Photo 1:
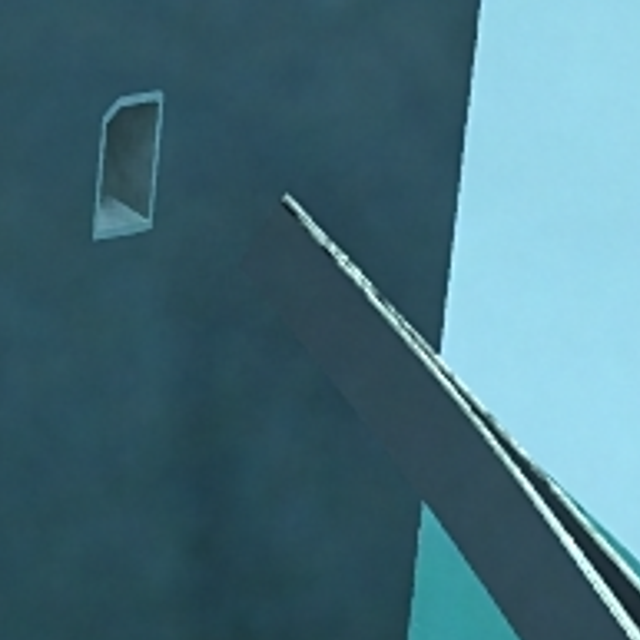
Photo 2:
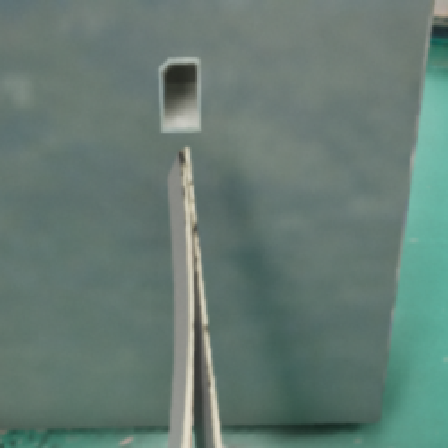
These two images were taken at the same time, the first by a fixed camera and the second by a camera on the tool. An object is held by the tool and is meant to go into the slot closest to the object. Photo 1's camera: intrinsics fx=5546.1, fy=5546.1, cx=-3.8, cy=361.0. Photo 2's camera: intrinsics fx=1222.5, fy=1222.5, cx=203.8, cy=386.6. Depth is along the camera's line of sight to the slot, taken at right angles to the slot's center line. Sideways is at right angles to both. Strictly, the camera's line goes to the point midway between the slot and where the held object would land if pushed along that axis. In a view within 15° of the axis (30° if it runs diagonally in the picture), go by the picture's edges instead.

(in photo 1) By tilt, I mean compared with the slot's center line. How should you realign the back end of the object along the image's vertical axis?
Tilt it up
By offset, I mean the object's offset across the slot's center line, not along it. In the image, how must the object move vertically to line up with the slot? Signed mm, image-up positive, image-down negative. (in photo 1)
-1.3 mm
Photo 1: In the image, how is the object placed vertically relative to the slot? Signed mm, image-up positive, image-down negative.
+1.3 mm
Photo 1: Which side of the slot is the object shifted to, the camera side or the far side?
The camera side, 1.0 mm.
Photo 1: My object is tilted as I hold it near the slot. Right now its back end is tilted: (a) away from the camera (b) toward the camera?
a
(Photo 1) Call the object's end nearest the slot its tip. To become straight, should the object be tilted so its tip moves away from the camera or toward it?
It should be tilted so its tip moves away from the camera.
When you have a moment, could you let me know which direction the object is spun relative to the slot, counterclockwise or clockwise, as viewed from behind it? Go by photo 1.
Clockwise
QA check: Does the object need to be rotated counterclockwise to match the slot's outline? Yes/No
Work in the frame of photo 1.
Yes
